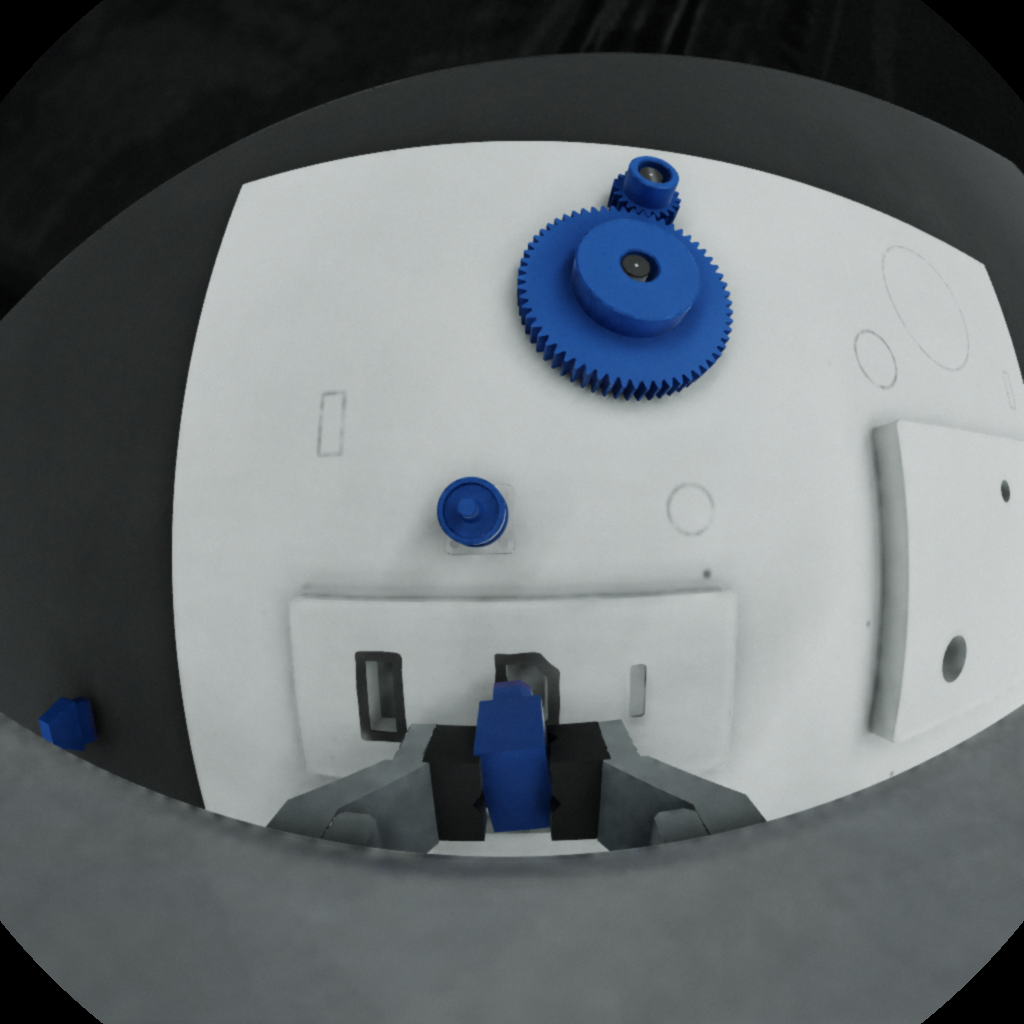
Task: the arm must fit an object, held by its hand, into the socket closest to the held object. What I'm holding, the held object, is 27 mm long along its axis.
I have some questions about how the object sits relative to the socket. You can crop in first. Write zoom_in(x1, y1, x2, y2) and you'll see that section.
zoom_in(380, 590, 620, 830)
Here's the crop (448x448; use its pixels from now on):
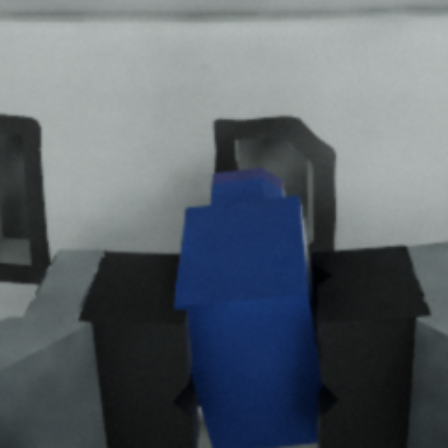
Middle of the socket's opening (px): [275, 205]
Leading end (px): [256, 226]
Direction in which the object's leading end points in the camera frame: [0.01, -0.17, 0.99]
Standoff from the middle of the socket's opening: 9 mm
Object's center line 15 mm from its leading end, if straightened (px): [256, 275]
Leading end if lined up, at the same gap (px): [276, 227]
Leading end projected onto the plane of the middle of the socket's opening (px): [256, 204]
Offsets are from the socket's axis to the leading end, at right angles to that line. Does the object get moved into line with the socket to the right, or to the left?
right
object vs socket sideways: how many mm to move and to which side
2 mm, right
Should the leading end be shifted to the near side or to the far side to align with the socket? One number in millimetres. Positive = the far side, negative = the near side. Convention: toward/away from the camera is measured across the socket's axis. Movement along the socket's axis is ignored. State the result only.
0
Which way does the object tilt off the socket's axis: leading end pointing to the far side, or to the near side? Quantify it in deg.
15° to the near side
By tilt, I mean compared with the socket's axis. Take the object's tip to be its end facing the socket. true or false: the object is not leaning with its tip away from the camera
true
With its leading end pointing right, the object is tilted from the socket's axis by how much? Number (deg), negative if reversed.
0
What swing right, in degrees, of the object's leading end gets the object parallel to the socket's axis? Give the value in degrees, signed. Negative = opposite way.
0
